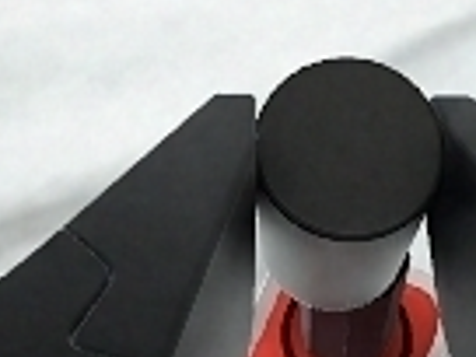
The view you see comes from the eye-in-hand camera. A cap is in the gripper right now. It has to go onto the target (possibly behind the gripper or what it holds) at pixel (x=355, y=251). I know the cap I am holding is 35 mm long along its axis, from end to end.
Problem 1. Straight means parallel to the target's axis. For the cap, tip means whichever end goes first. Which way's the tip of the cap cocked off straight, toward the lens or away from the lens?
Away
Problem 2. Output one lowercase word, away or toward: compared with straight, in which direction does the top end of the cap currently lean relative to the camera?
toward
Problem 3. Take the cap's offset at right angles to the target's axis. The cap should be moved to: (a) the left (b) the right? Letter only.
b
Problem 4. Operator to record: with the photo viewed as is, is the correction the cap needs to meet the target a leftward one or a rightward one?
Rightward
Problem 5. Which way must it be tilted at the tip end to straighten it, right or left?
right
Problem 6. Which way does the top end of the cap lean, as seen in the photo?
Right
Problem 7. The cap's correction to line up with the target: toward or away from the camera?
Toward
